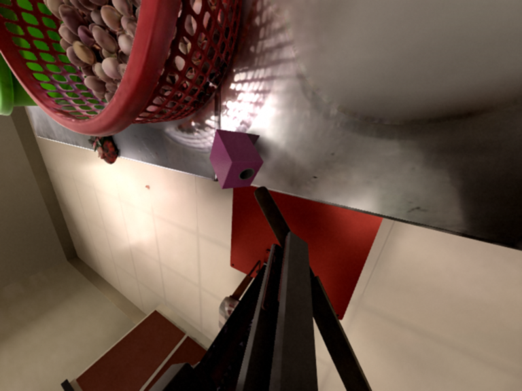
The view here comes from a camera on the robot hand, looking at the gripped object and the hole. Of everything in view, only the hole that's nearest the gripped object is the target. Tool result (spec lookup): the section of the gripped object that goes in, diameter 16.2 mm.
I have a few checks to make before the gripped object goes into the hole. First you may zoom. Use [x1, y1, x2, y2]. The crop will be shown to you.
[210, 150, 310, 250]
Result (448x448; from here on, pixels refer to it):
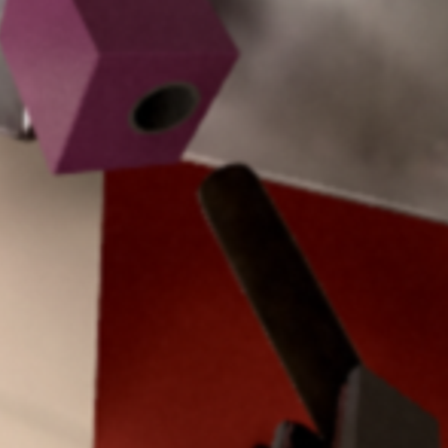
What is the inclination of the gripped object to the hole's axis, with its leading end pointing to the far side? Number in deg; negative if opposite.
1
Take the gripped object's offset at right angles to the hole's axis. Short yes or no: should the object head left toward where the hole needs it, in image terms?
Yes
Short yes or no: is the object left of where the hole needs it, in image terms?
No
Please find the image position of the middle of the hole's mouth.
(164, 108)
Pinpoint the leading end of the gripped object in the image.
(222, 178)
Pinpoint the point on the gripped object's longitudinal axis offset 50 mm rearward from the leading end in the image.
(319, 358)
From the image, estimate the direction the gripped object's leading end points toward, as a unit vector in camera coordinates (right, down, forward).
[-0.42, -0.79, 0.44]
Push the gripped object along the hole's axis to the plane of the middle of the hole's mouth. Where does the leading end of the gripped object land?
(183, 103)
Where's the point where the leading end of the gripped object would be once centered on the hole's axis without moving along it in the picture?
(203, 184)
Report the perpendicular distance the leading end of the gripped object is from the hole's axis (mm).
5.3 mm
